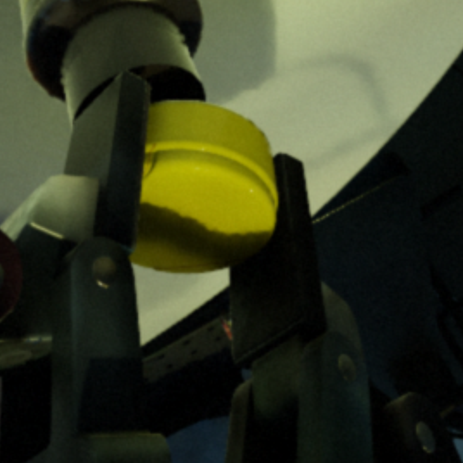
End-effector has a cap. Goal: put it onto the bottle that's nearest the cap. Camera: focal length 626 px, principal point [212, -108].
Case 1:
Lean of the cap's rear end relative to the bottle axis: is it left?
yes
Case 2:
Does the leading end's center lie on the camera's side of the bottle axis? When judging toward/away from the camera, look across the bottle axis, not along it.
no
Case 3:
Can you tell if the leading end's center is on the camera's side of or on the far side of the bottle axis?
far side
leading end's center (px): [186, 159]
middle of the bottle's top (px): [141, 116]
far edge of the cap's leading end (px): [200, 209]
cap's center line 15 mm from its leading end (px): [182, 221]
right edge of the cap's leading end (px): [271, 150]
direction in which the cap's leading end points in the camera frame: [0.02, -0.52, 0.86]
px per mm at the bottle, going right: 4.2
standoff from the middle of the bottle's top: 12 mm
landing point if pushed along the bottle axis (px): [171, 118]
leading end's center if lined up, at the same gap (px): [154, 158]
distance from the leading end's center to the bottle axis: 8 mm
